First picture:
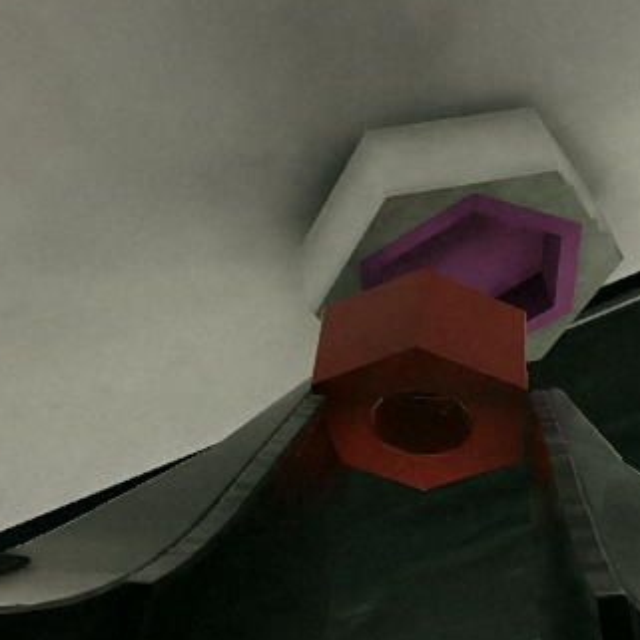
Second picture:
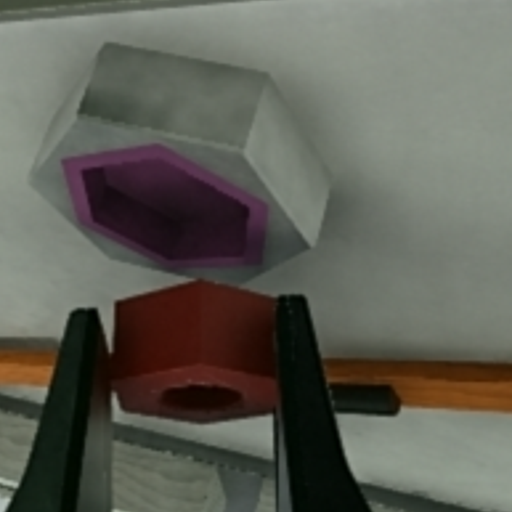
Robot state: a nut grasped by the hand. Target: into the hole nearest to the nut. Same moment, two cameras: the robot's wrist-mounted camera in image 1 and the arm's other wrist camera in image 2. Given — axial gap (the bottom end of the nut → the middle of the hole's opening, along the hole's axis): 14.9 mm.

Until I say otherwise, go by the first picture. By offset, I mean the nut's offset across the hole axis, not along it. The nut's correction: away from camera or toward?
Away from the camera.
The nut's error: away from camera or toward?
Toward the camera.
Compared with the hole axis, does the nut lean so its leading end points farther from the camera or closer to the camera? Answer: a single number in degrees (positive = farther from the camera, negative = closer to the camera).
4
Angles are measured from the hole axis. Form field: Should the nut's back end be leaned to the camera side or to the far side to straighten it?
The back end should be leaned 4° to the far side.
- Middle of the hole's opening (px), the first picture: [472, 287]
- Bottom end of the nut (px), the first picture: [426, 346]
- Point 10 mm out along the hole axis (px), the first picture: [487, 333]
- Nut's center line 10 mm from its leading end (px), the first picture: [422, 401]
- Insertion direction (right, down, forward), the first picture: [-0.24, -0.72, 0.65]
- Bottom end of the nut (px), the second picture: [202, 319]
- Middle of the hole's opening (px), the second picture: [165, 214]
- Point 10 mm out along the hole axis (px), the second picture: [148, 264]
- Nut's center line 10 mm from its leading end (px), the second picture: [201, 375]
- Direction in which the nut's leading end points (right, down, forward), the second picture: [0.03, -0.93, 0.38]
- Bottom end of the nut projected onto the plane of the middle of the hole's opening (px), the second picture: [224, 244]
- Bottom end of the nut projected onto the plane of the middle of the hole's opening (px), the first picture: [406, 274]
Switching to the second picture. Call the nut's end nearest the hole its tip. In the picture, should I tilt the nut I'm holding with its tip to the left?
No
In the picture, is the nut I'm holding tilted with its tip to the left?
Yes
